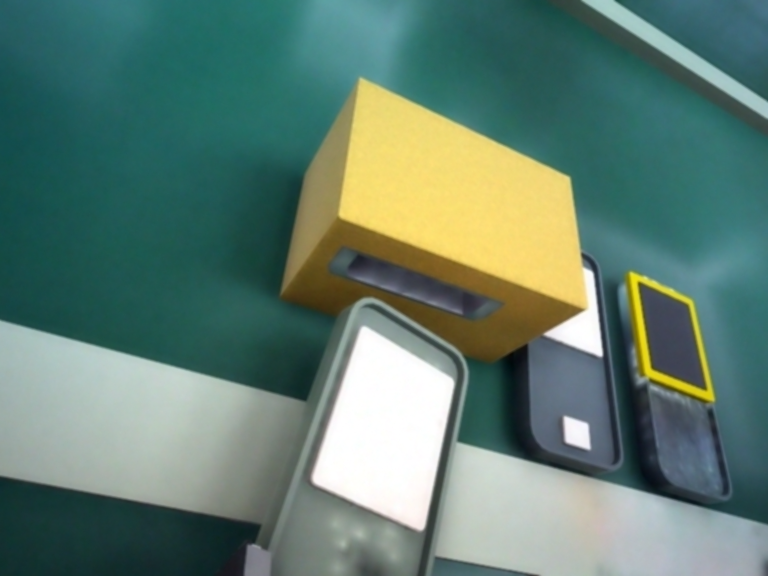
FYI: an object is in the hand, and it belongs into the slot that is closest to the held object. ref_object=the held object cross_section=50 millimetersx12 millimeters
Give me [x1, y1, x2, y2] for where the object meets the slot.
[190, 146, 620, 576]
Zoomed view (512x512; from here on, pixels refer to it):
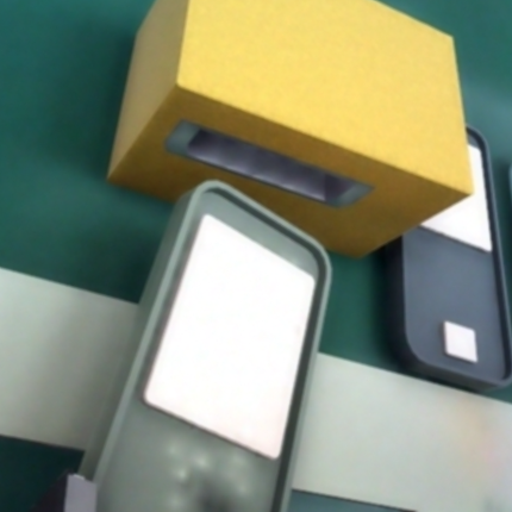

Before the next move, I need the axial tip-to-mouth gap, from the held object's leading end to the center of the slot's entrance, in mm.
14.7 mm

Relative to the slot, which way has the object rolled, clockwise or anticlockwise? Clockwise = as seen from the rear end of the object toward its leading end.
Clockwise

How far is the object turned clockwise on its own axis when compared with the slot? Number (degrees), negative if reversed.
8.8

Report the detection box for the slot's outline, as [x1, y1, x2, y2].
[185, 132, 356, 199]

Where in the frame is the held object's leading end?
(260, 217)

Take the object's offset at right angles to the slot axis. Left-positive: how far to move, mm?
-2.0 mm

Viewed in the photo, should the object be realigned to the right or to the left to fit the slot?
Right

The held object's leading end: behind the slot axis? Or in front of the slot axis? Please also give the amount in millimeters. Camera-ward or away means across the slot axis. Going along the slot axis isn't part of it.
Behind, 3.5 mm

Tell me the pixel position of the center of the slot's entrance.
(270, 168)

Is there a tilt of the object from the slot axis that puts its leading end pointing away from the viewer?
Yes

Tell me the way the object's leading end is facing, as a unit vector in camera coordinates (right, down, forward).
[0.25, -0.80, 0.54]

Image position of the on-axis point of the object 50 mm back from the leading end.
(213, 388)
